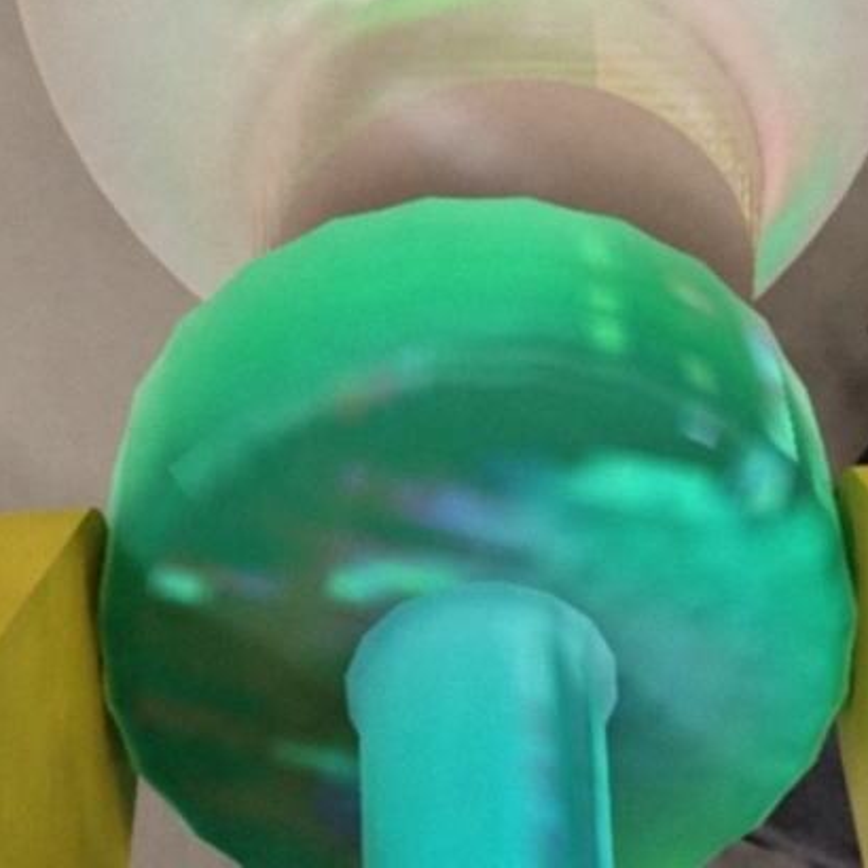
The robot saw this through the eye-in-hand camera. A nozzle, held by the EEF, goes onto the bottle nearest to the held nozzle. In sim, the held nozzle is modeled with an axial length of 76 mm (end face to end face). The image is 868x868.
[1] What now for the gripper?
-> Shift the nozzle 3.0 mm to the right and 2.6 mm nearer to the camera. Then slide it straight on.
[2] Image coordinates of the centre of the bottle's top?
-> [513, 291]
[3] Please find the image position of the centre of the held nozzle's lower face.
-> [468, 493]
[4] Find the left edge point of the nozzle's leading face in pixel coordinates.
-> [119, 524]
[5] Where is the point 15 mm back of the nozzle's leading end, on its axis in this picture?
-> [483, 723]
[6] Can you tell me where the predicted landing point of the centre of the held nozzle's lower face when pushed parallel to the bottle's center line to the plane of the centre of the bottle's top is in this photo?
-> [456, 340]
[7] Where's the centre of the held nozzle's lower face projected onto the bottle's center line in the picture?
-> [530, 440]
